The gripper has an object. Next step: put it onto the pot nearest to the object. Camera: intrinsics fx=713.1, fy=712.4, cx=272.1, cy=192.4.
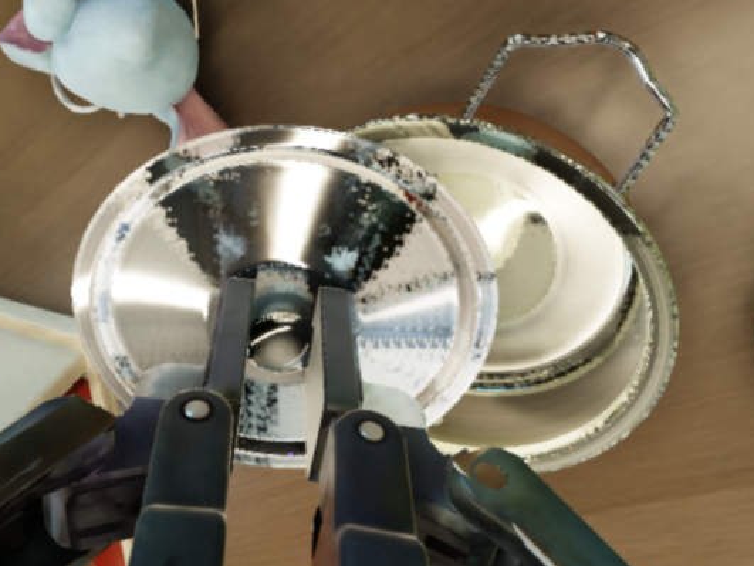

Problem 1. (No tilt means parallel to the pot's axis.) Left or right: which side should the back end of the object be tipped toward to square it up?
Left
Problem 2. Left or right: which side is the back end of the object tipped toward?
Right
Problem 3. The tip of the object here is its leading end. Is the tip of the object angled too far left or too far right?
Too far left
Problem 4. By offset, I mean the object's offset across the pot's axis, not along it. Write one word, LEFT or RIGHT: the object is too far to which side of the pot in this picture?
LEFT
